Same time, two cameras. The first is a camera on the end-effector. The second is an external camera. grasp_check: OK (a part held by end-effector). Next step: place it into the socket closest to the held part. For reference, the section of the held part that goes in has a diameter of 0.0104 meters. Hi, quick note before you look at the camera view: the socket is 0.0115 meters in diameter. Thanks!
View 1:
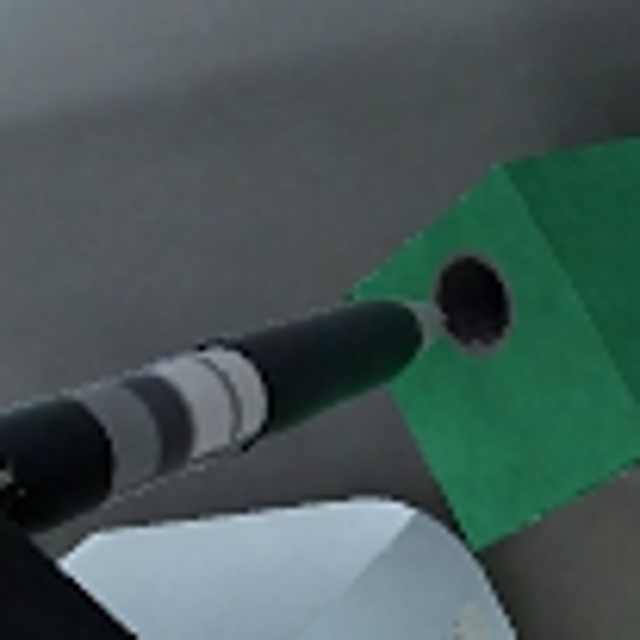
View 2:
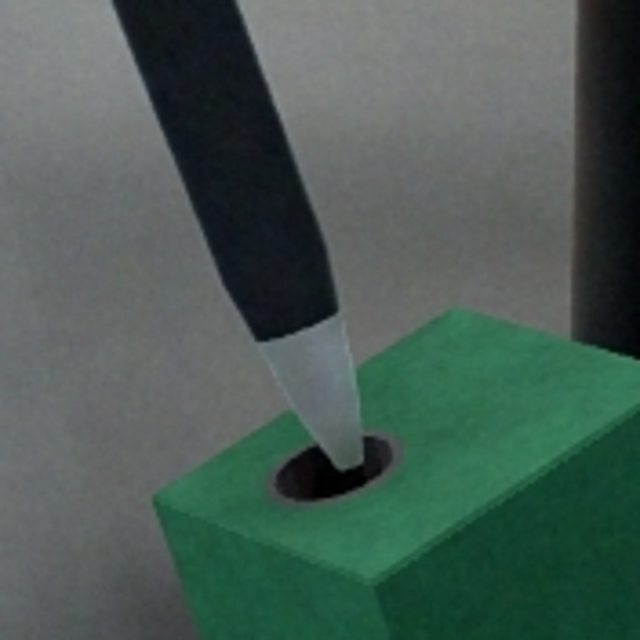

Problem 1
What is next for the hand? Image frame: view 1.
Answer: Swing the part's back end 17° away from the viewer, pivoting on its leading end. Move the part 5 mm toward the viewer. Then guide it straight in.
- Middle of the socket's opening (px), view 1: (472, 303)
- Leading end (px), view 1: (436, 317)
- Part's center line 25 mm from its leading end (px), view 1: (350, 350)
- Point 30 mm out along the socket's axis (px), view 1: (307, 354)
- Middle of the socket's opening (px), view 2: (333, 468)
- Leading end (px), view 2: (351, 465)
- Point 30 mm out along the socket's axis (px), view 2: (243, 186)
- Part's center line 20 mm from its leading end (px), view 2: (274, 265)
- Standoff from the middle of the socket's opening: 2 mm
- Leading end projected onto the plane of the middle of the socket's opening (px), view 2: (357, 483)
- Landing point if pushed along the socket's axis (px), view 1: (445, 314)
